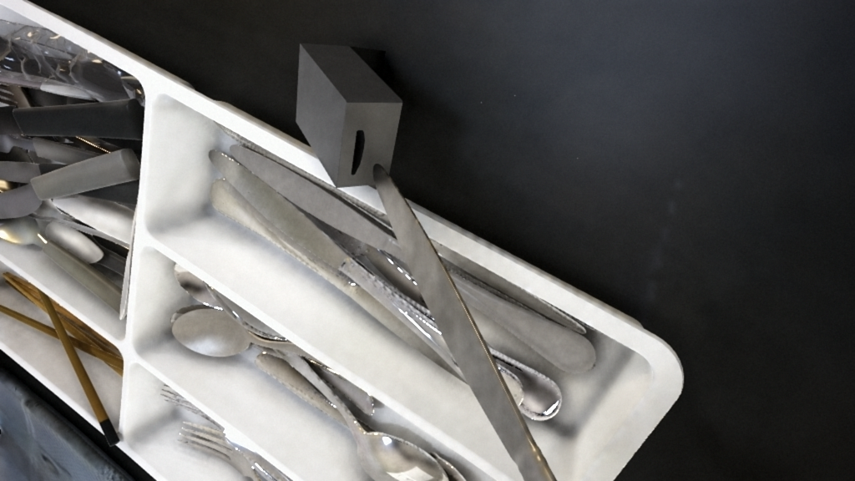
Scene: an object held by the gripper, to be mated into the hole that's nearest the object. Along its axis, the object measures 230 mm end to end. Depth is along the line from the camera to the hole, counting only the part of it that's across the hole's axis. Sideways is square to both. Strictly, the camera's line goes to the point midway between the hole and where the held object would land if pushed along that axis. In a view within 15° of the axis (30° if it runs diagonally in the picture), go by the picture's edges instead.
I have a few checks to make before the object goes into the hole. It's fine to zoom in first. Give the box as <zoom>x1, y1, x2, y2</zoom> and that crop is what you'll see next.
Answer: <zoom>270, 70, 470, 270</zoom>
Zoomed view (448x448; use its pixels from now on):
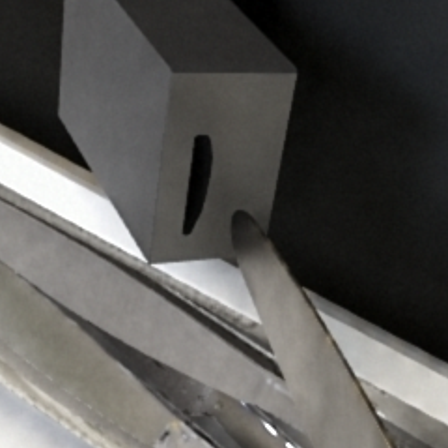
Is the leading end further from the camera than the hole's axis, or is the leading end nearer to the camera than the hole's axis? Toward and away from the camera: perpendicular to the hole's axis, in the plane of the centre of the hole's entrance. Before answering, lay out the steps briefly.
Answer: Leading end at (233, 219), hole at (198, 186)
Gap along the axis ≈ 2.4 mm
Pushed straight in, it lands at (228, 211)
Its miss has a component of 38.1 px further from the camera
Scale that way ≈ 4.88 px/mm
Offset = 38.1 / 4.88 = 7.8 mm
Answer: Further
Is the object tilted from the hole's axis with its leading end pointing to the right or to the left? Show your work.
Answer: Leading end at (233, 219)
30 mm back along its center line: (294, 330)
If it were straight, that would be at (310, 324)
The difference has a component of 16.8 px to the left
At about 6.72 px/mm, that's 16.8 / 6.72 = 2.5 mm
Its back end leans asin(2.5 / 30) = 5° that way, so its leading end points to the right
Answer: Right
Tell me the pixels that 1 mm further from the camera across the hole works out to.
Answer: 5.0
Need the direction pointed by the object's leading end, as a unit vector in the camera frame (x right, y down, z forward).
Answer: [-0.37, -0.65, 0.66]
